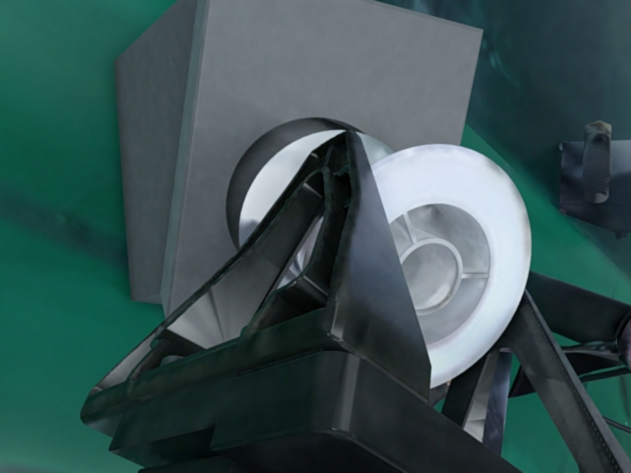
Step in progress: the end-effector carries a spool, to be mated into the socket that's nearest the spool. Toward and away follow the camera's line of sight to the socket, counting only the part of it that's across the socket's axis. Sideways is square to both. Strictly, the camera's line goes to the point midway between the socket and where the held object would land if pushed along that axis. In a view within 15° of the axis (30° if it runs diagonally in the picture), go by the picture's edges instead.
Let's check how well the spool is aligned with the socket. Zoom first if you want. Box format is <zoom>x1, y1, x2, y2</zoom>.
<zoom>150, 20, 500, 370</zoom>
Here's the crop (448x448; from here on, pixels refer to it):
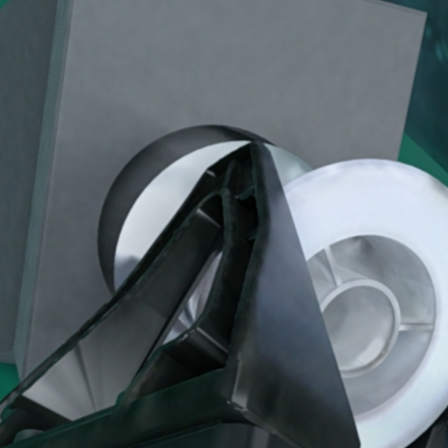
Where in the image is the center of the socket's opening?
x=212, y=239
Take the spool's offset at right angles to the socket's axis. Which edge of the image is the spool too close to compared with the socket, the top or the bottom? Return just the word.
bottom
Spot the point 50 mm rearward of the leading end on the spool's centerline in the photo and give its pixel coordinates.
x=338, y=324
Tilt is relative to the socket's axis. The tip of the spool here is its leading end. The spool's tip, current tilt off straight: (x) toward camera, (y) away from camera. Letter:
x
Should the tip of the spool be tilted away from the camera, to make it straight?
Yes
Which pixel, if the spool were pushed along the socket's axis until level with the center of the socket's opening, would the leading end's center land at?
x=207, y=250
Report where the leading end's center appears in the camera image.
x=235, y=264
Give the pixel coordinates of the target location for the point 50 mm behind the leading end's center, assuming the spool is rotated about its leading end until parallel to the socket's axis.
x=319, y=309
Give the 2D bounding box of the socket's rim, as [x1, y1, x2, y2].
[97, 125, 317, 347]
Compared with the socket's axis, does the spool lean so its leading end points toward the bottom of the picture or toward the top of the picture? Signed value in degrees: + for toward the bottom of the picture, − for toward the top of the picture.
-1.2
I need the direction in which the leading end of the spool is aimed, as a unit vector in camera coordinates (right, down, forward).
[-0.40, -0.26, 0.88]
